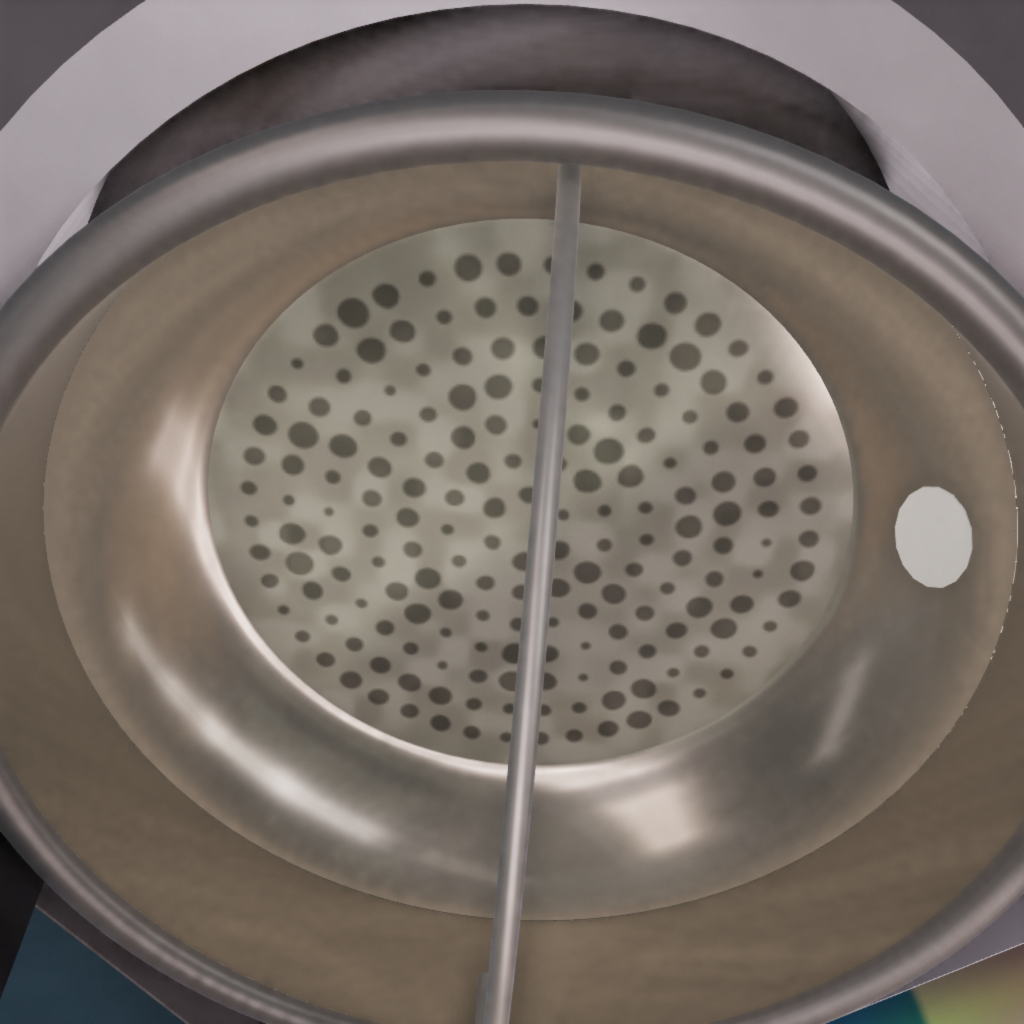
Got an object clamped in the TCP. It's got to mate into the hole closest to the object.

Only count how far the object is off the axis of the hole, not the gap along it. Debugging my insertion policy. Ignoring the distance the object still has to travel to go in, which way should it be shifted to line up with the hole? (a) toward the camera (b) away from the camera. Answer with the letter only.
b
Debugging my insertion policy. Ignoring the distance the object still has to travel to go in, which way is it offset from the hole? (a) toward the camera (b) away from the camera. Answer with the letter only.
a
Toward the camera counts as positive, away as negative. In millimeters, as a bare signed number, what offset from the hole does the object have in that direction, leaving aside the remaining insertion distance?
3
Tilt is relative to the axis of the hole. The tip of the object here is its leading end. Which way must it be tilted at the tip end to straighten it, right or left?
left
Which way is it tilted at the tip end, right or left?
right
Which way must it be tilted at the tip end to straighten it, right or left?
left
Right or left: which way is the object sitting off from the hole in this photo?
right
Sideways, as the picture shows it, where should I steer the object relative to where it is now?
Further left
